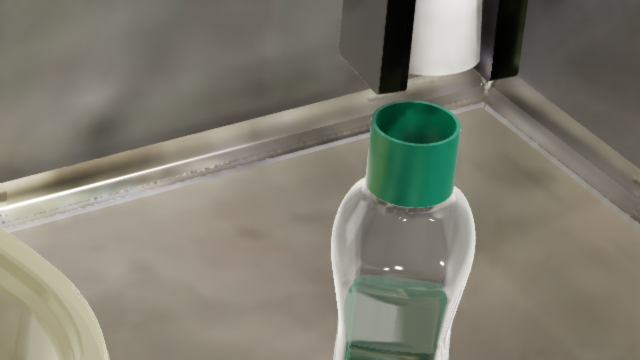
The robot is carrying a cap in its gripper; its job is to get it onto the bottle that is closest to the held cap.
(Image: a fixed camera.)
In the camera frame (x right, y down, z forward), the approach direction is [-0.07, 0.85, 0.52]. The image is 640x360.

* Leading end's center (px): (428, 56)
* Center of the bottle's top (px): (416, 122)
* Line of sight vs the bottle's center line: 60 degrees
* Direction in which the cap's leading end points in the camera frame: [-0.02, 0.91, 0.42]
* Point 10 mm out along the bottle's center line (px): (420, 84)
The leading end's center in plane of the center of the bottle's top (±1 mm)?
No
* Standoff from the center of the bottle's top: 19.0 mm
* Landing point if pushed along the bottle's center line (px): (420, 130)
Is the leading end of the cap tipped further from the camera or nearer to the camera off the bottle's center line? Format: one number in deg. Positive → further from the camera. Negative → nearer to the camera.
-6
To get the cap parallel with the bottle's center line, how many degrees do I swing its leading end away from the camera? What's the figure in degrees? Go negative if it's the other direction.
6
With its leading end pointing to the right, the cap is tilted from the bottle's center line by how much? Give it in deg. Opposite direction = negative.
4
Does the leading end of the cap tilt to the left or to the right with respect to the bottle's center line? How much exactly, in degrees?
4 degrees right
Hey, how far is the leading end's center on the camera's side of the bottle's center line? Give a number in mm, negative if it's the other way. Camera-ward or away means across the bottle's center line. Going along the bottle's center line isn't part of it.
3.1
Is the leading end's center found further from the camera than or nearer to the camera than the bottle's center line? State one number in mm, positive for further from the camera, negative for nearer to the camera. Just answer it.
-3.1
